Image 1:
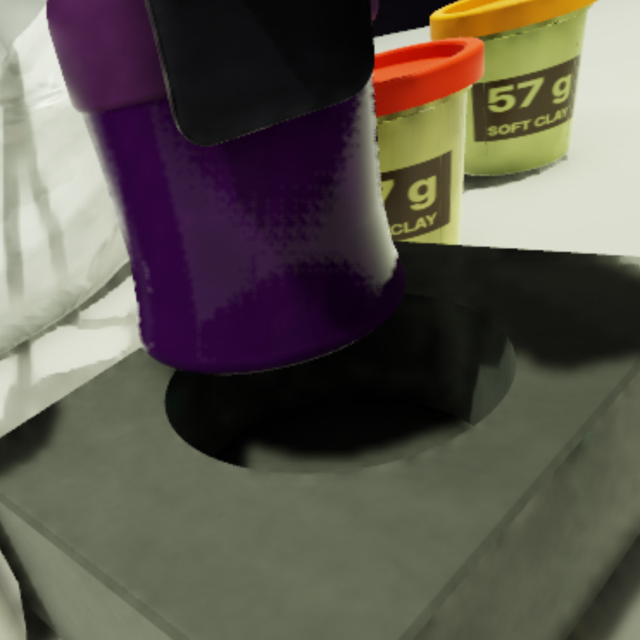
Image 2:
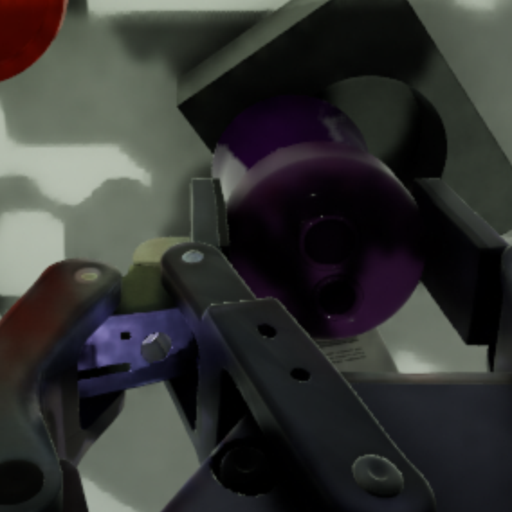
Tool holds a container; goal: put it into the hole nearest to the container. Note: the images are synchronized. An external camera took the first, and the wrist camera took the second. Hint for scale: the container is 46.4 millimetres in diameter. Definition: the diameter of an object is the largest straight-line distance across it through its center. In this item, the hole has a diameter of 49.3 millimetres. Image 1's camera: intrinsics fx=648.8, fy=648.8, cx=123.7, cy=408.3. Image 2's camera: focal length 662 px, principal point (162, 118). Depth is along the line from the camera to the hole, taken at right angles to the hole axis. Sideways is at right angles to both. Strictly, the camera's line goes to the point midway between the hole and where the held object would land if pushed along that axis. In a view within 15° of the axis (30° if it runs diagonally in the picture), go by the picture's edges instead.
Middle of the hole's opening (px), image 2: (363, 156)
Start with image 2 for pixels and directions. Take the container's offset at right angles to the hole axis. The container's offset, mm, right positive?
-20.6 mm
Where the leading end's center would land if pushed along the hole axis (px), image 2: (288, 166)
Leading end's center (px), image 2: (289, 168)
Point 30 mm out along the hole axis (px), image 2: (394, 195)
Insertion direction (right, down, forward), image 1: [0.28, 0.82, 0.50]
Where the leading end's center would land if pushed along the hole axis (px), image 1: (266, 316)
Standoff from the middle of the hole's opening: 1.5 mm
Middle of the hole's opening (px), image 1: (324, 367)
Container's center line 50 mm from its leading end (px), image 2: (322, 246)
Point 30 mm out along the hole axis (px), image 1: (293, 165)
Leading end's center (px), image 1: (265, 308)
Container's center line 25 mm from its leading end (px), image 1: (237, 168)
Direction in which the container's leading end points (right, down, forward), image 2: [0.03, -0.28, 0.96]
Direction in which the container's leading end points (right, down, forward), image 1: [0.28, 0.82, 0.50]
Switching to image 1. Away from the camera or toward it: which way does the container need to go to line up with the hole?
toward
